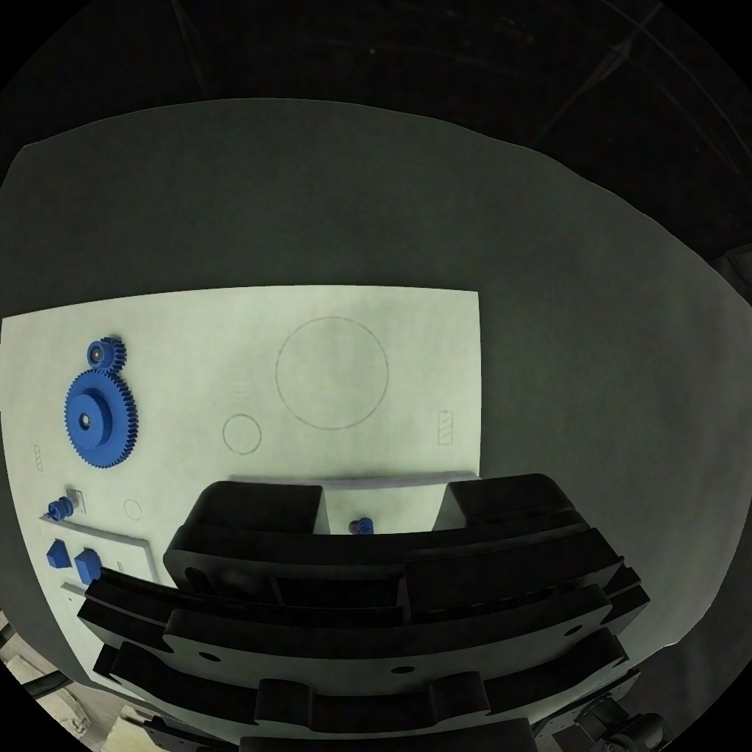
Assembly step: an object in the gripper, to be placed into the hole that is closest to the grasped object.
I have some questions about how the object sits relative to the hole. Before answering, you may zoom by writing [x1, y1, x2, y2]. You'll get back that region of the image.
[310, 480, 410, 580]
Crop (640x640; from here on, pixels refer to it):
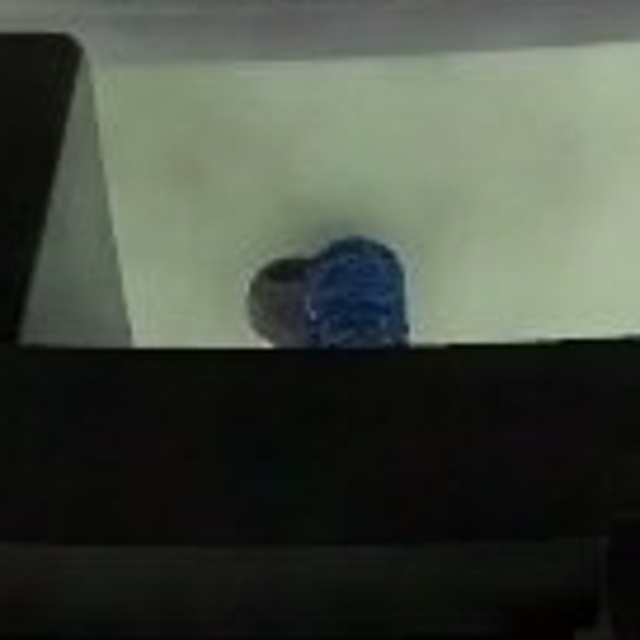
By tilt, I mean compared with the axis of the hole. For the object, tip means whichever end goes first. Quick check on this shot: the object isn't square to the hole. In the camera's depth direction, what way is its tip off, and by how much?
Toward the camera, 4.9°
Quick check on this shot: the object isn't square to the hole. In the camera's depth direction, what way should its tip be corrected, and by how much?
Away from the camera, 4.9°
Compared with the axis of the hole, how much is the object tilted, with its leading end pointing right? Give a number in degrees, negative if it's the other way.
5.5
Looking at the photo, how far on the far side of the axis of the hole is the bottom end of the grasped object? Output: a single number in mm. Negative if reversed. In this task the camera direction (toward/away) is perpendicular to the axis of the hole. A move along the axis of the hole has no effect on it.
-2.5
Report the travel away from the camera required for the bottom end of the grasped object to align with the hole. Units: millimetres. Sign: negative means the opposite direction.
2.5
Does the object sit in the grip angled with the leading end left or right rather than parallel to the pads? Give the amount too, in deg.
Right, 0.7°
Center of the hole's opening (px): (297, 304)
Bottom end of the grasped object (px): (354, 275)
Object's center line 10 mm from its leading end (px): (357, 337)
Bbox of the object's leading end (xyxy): [304, 233, 403, 315]
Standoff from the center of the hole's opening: 1.5 mm
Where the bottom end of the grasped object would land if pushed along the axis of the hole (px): (352, 267)
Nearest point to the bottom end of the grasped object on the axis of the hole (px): (299, 311)
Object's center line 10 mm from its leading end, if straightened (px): (366, 326)
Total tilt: 7.3°
